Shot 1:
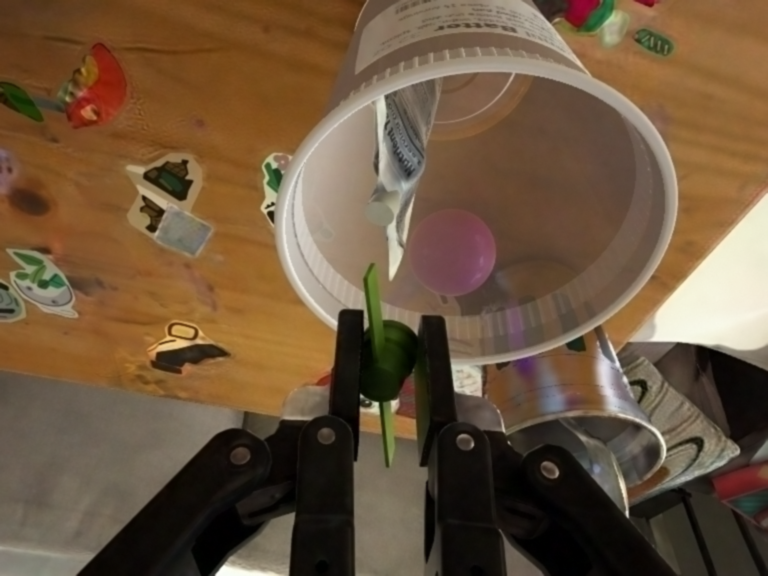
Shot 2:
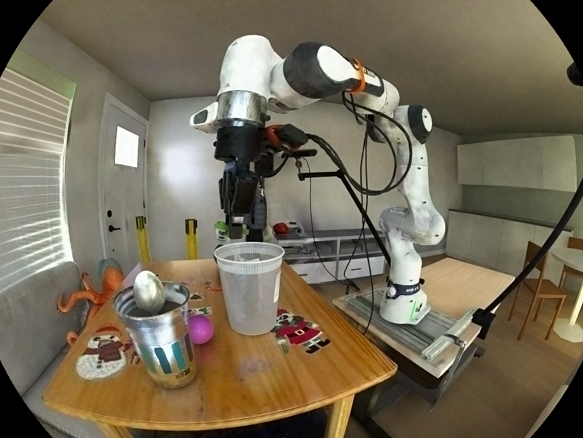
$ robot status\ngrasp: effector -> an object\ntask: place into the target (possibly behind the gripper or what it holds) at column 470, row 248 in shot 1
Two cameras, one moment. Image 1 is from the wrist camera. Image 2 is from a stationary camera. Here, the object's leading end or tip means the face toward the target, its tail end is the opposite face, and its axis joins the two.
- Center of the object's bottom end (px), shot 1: [390, 344]
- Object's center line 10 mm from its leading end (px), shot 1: [384, 363]
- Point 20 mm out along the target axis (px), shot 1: [476, 296]
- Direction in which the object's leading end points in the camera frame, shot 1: [0.19, -0.48, 0.85]
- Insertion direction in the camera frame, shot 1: [0.02, -0.71, 0.70]
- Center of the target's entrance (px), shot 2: [249, 250]
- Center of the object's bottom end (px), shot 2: [231, 237]
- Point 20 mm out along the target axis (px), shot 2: [248, 238]
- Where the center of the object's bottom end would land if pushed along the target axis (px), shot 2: [231, 248]
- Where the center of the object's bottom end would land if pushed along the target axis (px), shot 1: [391, 297]
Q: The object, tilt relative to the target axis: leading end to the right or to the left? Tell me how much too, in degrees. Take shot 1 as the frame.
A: 9° right
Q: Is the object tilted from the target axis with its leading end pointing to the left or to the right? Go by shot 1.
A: Right
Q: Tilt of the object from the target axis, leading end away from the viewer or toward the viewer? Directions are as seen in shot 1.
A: Away
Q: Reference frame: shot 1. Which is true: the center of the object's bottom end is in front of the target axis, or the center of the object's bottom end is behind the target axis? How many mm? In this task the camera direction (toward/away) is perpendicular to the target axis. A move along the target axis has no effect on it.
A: 19 mm behind
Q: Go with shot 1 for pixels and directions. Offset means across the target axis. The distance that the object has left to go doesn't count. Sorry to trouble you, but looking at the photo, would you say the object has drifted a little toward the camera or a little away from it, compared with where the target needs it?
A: away
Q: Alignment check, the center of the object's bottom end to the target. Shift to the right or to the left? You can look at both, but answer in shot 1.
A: Right
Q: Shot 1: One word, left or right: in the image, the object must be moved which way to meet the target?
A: right
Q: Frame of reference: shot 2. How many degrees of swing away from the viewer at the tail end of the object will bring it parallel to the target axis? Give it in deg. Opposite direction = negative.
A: -16
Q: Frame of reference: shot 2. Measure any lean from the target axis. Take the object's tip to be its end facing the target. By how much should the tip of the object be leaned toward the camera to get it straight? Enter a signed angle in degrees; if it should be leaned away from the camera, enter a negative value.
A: -16°
